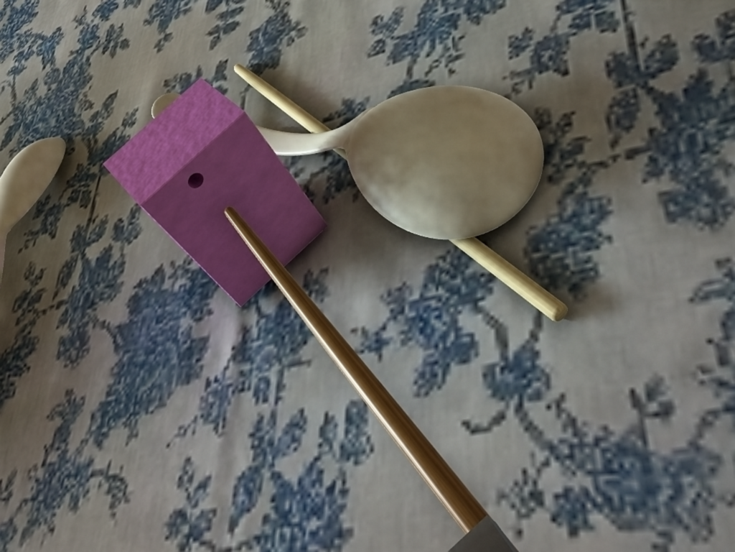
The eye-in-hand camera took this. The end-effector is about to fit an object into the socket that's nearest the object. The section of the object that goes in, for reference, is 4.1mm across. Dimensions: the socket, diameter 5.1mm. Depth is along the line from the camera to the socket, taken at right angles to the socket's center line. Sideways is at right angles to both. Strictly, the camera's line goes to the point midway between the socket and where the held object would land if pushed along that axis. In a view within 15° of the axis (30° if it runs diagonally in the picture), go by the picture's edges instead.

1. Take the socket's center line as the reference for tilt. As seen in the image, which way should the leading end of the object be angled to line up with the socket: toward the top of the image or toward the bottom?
bottom
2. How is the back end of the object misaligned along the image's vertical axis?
Tilted down
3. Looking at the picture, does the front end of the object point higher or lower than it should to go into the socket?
higher
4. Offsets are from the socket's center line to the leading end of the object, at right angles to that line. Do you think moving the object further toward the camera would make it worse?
Yes
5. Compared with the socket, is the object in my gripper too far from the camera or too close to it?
It's too close to the camera.
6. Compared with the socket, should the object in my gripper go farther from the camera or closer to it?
It should go farther from the camera.
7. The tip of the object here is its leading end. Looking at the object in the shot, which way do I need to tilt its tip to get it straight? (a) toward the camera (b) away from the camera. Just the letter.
b
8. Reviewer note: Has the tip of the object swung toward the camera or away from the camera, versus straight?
The tip has swung 6° toward the camera.
